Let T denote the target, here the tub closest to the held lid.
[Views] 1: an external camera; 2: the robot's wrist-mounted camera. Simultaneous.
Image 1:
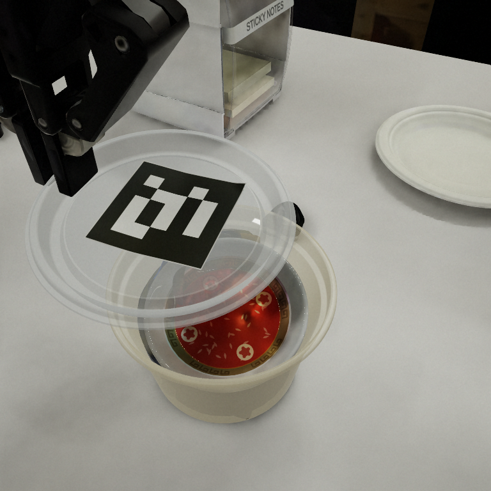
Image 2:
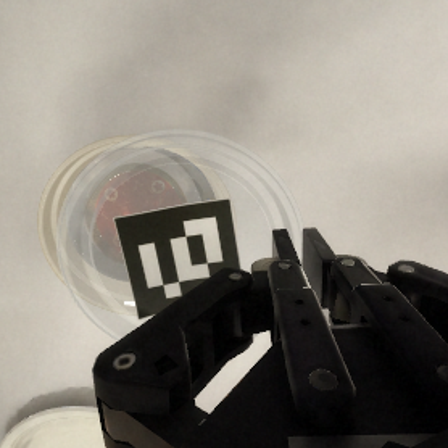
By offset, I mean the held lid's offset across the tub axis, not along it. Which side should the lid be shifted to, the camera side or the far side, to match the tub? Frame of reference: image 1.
The camera side, 13 mm.
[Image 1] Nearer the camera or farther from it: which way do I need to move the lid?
Nearer the camera.
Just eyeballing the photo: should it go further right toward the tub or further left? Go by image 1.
It should go further right.
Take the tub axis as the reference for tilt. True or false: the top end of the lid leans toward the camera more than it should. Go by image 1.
True
